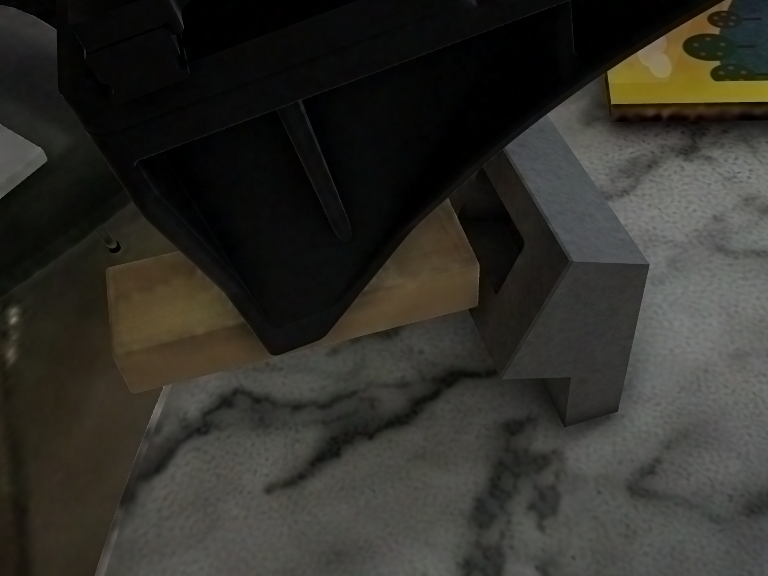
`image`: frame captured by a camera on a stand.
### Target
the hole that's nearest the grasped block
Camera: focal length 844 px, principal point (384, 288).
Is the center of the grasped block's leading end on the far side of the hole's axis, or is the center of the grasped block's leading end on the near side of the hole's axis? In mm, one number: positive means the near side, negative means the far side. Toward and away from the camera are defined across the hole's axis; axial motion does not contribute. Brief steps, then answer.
Leading end at (461, 246), hole at (488, 229)
Gap along the axis ≈ 4.2 mm
Pushed straight in, it lands at (477, 247)
Its miss has a component of 9.8 px to the far side
Scale that way ≈ 2.31 px/mm
Offset = 9.8 / 2.31 = 4.2 mm
So: -4.2
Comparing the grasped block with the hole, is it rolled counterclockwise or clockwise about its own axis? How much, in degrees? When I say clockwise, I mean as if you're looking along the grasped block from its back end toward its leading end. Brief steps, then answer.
Across its leading end, its midline runs from (444, 209) to (479, 286)
Matched to the hole, that would run from (444, 210) to (480, 285)
So it's rolled about 1° clockwise
So: clockwise, 1 degree
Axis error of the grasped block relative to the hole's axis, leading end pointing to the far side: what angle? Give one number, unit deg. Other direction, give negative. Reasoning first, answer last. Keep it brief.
If it were straight, the grasped block would be seen about 61° from end-on
It's seen about 77° from end-on
Its back end leans 77 - 61 = 16° to the far side, so its leading end points to the near side
So: -16
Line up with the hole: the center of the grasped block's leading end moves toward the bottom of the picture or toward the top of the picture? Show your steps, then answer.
Leading end at (461, 246), hole at (488, 229)
Gap along the axis ≈ 4.2 mm
Pushed straight in, it lands at (477, 247)
Its miss has a component of 18.5 px toward the bottom of the picture
Scale that way ≈ 4.55 px/mm
Offset = 18.5 / 4.55 = 4.1 mm
So: up
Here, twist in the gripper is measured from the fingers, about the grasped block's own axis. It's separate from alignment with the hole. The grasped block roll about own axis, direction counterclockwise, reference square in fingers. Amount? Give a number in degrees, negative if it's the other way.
-1
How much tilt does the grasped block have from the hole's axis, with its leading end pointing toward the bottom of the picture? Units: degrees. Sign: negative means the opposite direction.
-16
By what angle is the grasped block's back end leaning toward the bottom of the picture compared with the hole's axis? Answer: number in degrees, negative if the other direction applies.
16
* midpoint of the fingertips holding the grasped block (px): (287, 294)
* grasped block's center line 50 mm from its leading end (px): (238, 301)
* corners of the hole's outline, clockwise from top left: (481, 164), (525, 243), (496, 296), (456, 217)
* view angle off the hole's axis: 59 degrees
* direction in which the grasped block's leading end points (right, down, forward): [0.96, -0.24, 0.13]
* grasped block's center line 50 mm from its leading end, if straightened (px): (238, 237)
